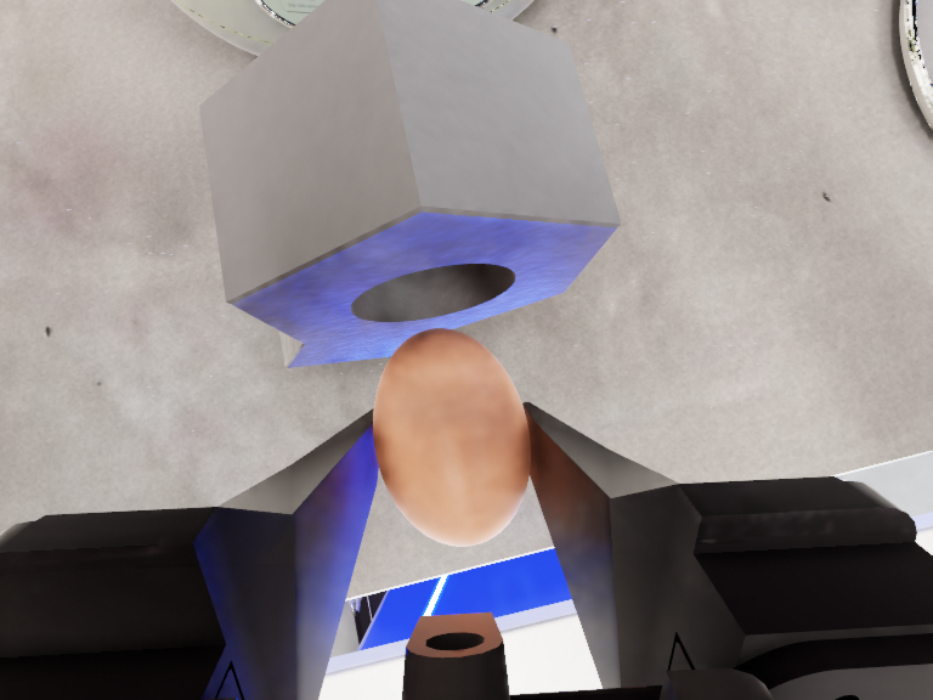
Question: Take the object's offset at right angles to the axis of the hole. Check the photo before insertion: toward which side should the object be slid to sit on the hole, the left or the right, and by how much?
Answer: The right, 3.6 mm

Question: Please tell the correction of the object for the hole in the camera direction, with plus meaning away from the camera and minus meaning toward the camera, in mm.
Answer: +5.0 mm

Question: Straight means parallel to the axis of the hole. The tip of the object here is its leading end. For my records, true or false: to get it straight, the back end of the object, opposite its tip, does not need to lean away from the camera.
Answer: True
